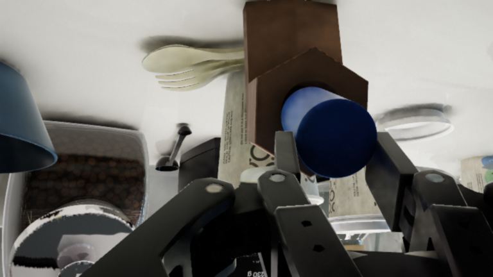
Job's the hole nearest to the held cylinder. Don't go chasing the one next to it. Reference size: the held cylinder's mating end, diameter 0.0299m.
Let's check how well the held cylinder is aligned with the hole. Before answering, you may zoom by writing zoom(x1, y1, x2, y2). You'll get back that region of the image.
zoom(220, 30, 390, 200)
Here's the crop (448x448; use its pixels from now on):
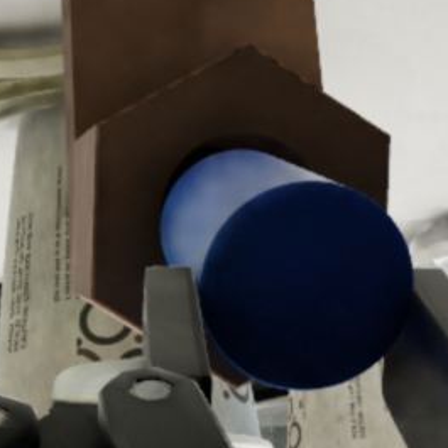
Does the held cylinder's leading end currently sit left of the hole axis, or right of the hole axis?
left
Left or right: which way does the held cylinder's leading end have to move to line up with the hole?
right
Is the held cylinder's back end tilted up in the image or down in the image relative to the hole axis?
down
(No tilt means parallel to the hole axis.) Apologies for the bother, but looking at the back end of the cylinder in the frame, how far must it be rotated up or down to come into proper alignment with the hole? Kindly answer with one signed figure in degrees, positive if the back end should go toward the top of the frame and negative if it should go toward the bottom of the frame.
+9°
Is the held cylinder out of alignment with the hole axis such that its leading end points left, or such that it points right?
right
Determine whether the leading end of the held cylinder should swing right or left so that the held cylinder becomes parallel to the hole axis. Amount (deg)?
left, 5°
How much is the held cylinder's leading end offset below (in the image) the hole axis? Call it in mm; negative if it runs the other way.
2.3
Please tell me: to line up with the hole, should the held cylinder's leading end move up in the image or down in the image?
up
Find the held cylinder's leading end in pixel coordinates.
[238, 228]
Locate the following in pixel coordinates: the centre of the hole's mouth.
[243, 216]
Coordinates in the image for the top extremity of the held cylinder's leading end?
[240, 149]
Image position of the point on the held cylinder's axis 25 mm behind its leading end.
[261, 249]
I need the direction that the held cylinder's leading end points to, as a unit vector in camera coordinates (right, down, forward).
[-0.01, -0.19, 0.98]
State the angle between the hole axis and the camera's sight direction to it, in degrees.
15°
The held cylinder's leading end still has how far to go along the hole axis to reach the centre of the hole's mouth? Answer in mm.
Hard to tell when looking along the axis: roughly 0 to 11 mm. A look from the side would help.
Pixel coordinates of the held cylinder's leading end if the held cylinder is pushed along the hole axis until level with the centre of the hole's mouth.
[231, 228]
